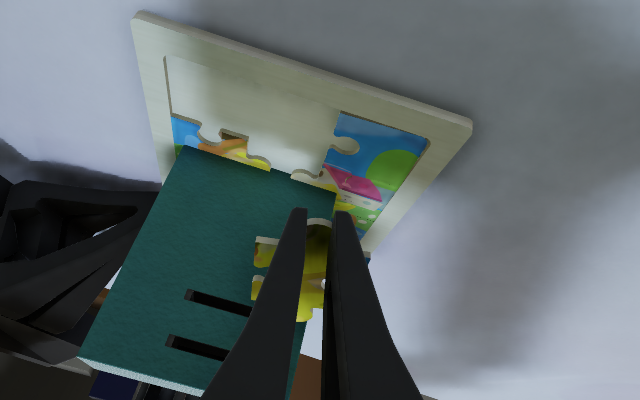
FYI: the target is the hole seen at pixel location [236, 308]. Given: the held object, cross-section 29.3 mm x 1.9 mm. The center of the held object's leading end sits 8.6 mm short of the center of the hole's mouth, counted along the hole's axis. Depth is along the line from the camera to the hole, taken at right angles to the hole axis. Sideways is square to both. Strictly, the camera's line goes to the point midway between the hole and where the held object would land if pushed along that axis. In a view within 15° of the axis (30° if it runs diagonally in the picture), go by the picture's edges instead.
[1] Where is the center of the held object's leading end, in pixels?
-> (295, 318)

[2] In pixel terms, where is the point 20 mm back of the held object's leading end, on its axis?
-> (304, 286)

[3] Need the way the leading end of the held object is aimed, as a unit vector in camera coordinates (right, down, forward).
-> [-0.16, 0.66, 0.73]

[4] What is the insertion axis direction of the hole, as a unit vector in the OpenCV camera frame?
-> [-0.23, 0.48, 0.84]

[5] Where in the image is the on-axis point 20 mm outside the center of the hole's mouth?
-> (240, 290)

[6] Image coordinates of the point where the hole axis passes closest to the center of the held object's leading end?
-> (238, 300)

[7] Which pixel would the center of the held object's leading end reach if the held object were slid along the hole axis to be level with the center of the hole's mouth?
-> (291, 325)

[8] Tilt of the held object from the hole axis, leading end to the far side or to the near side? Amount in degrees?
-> 10° to the near side

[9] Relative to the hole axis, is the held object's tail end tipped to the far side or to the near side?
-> Far side

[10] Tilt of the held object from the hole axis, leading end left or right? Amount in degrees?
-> 8° right

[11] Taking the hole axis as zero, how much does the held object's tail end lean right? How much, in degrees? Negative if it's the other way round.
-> -8

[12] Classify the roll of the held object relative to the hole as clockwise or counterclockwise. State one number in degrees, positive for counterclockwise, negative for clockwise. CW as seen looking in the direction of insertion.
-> 7

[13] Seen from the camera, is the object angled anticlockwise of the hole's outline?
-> Yes

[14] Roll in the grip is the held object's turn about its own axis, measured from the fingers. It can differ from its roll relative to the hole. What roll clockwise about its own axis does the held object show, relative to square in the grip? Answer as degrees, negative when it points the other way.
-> 1

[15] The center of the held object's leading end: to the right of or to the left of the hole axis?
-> Right

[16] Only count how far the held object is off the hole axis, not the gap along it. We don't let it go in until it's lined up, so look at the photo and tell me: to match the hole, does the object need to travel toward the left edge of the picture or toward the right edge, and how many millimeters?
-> Toward the left edge, 19.0 mm

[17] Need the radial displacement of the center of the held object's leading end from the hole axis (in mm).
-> 19.3
